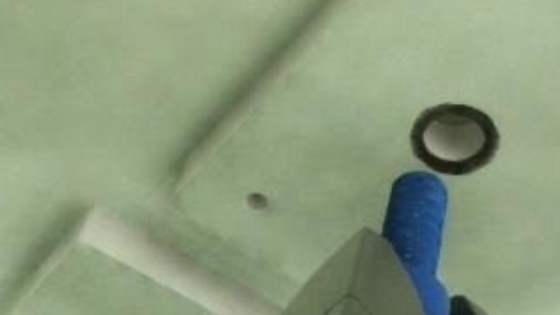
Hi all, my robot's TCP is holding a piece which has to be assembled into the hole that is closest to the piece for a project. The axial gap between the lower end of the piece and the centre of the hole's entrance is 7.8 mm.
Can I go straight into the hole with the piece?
Not yet. Tilt the piece's tail end 4° to the right, pivoting on its leading end. Move the piece 4.3 mm to the right and 3.4 mm nearer to the camera. Then slide it straight in.
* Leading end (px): x=419, y=192
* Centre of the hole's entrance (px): x=453, y=140
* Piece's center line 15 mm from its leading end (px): x=405, y=269
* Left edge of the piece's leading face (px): x=391, y=189
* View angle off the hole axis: 39°
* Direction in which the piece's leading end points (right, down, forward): [0.13, -0.64, 0.76]
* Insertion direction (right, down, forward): [0.06, -0.66, 0.75]
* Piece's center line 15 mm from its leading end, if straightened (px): x=414, y=271
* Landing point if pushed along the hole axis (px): x=422, y=156
